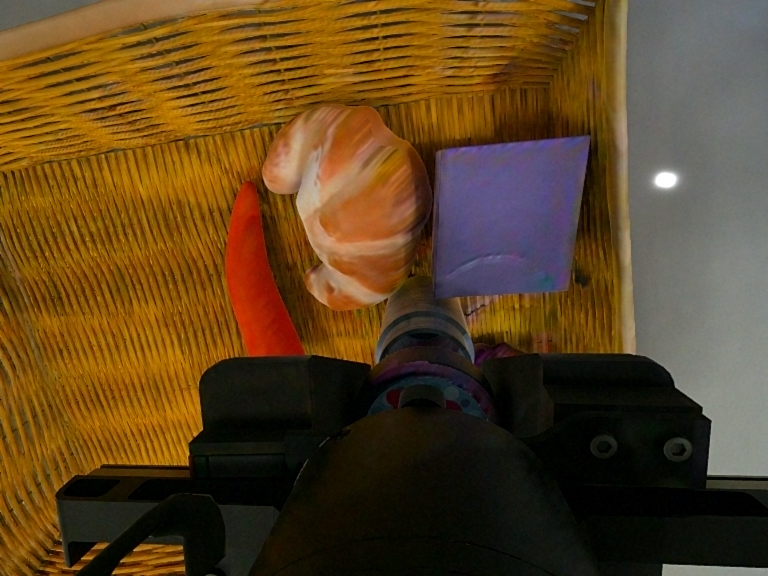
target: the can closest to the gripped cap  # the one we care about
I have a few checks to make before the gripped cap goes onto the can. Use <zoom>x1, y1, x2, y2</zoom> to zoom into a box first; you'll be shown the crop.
<zoom>300, 290, 530, 520</zoom>
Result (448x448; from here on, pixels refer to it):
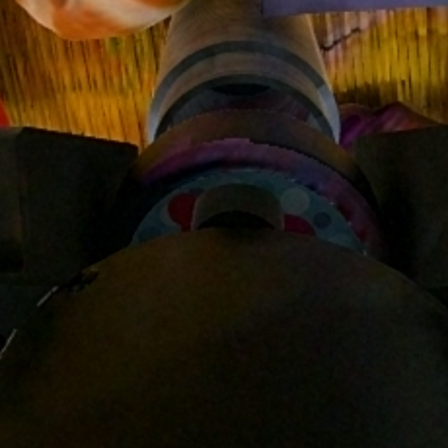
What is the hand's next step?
Swing the gripped cap's tail end 6° to the far side, pivoting on its leading end. Then guide it straight on.
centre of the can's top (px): [243, 159]
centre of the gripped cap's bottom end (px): [244, 236]
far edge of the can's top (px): [246, 241]
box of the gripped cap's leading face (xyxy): [112, 108, 382, 358]
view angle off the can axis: 28°
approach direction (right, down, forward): [0.08, -0.29, 0.95]
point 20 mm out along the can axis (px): [245, 209]
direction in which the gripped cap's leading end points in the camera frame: [0.09, -0.19, 0.98]
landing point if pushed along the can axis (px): [242, 161]
